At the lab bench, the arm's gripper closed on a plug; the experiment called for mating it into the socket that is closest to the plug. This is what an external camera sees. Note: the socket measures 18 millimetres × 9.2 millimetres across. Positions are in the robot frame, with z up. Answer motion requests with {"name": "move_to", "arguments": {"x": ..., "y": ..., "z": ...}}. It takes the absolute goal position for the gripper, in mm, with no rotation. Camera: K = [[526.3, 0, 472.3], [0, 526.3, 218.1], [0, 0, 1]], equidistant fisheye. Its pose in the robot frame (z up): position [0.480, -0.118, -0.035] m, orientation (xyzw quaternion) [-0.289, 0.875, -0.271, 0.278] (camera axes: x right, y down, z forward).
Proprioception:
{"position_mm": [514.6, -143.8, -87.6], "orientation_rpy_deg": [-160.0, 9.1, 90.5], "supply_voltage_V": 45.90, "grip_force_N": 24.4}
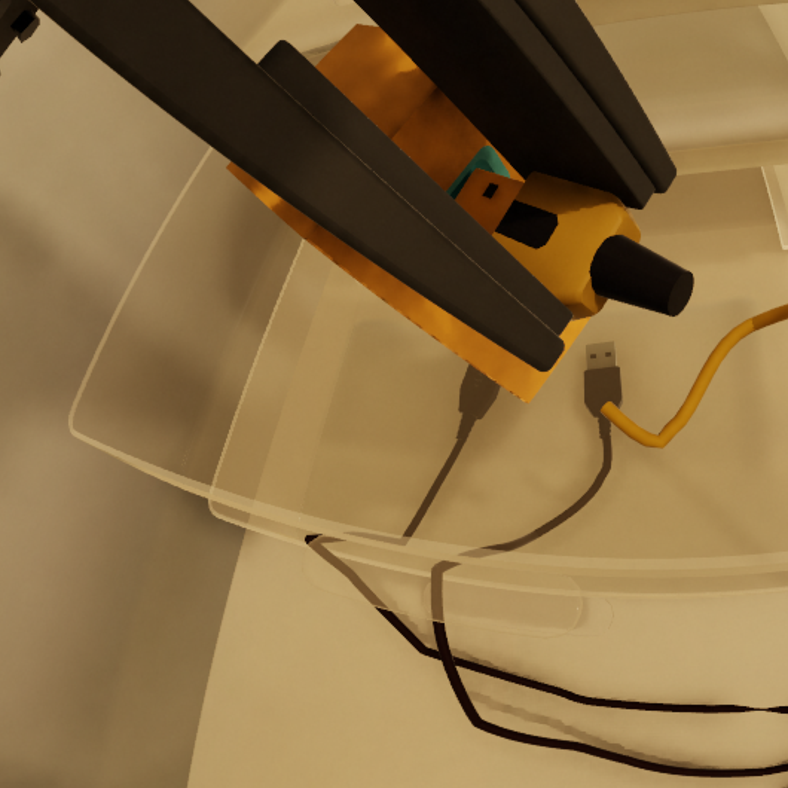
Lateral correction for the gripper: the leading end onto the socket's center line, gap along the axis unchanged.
{"name": "move_to", "arguments": {"x": 514.6, "y": -144.1, "z": -90.9}}

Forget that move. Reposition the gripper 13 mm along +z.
{"name": "move_to", "arguments": {"x": 514.6, "y": -143.8, "z": -74.6}}
